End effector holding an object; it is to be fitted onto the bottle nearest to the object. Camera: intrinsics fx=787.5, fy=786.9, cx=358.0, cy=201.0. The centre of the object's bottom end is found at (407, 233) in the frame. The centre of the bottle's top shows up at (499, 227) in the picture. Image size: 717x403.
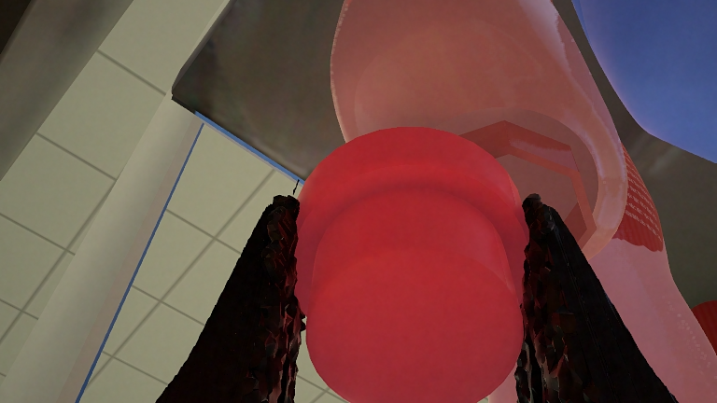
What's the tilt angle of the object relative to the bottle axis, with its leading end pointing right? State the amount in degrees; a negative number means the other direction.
-1
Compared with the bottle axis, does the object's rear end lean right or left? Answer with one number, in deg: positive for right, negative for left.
1
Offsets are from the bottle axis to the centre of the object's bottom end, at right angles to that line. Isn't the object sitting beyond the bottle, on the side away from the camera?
No
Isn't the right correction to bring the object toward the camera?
No
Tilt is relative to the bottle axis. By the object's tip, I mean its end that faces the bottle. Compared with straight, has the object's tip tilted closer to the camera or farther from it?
Farther from the camera.
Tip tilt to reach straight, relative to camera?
7° toward the camera.
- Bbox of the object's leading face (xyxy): [292, 127, 524, 326]
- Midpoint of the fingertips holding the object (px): (409, 220)
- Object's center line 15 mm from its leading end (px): (411, 288)
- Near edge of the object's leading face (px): (392, 127)
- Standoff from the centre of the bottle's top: 3.6 mm
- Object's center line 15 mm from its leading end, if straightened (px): (409, 298)
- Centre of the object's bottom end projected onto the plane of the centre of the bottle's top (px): (407, 219)
